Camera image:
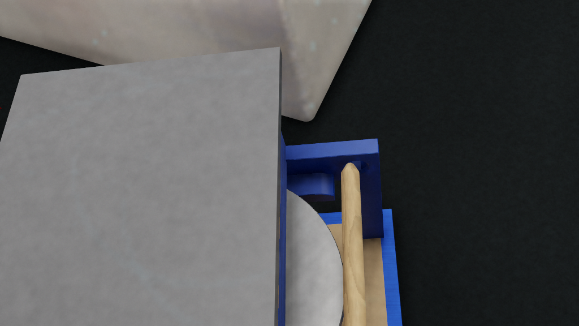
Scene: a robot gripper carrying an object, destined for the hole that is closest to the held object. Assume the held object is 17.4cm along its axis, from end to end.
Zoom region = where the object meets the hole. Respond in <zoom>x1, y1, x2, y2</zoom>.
<zoom>300, 130, 400, 230</zoom>
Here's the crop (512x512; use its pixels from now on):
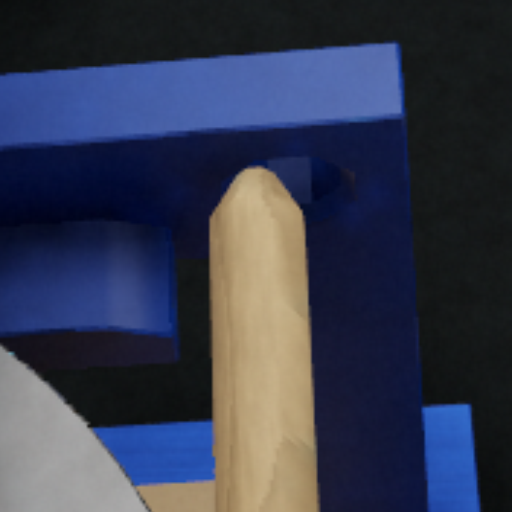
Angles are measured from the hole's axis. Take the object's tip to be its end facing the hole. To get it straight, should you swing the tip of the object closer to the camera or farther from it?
closer
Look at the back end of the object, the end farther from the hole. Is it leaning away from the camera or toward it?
Toward it
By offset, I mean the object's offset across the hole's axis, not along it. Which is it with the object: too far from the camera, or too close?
Too close to the camera, 7 mm.
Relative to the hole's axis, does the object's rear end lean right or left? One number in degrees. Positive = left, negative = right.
1
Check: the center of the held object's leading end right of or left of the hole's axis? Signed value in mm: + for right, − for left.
-3
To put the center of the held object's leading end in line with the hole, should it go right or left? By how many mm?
right, 3 mm
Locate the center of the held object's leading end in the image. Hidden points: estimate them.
(255, 178)
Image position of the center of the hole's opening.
(288, 190)
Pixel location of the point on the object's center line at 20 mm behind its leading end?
(261, 352)
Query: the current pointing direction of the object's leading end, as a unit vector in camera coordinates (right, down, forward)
[0.05, -0.72, 0.69]
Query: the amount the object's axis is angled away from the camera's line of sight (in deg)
46 deg
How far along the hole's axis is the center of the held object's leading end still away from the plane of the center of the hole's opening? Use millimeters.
3 mm
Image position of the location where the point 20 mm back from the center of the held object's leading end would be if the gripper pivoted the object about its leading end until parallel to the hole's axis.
(267, 385)
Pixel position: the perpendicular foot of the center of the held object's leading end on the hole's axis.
(290, 215)
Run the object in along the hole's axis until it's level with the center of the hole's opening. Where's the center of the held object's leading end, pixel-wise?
(254, 153)
